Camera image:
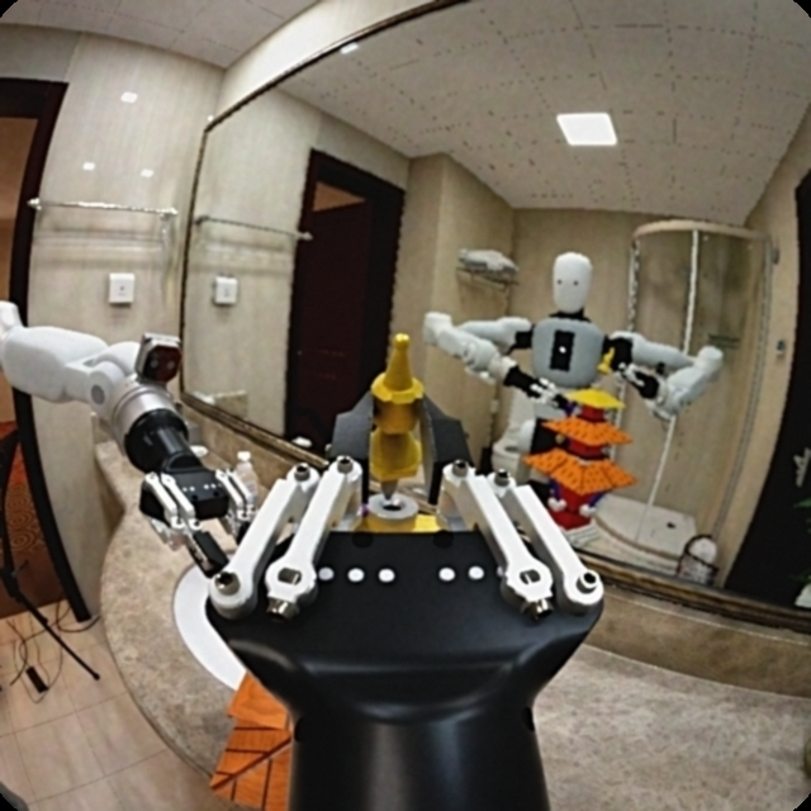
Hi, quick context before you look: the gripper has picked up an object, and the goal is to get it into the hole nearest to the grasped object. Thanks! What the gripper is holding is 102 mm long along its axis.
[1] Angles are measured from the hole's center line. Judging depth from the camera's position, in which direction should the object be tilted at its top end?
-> Away from the camera's position
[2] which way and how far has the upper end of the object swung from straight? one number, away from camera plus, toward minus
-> -24°
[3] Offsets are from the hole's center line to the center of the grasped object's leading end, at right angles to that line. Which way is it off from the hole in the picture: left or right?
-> Left
